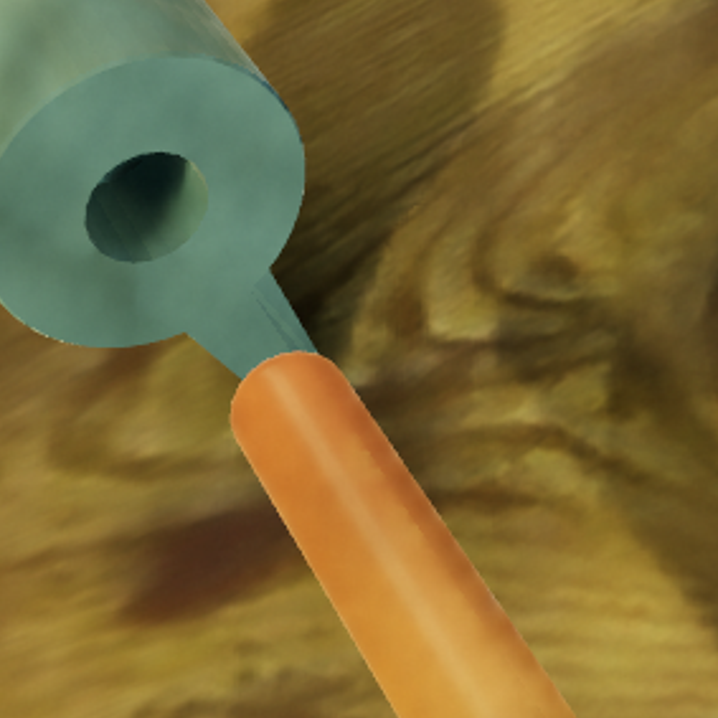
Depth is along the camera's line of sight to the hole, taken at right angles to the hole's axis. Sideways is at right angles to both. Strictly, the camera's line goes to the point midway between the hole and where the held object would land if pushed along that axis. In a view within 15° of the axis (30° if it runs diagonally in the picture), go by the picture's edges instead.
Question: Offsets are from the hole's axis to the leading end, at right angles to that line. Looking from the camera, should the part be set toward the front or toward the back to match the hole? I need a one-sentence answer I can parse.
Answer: It should be set toward the front.
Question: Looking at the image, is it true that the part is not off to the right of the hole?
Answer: No
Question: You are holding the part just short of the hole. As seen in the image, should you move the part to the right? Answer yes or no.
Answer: No
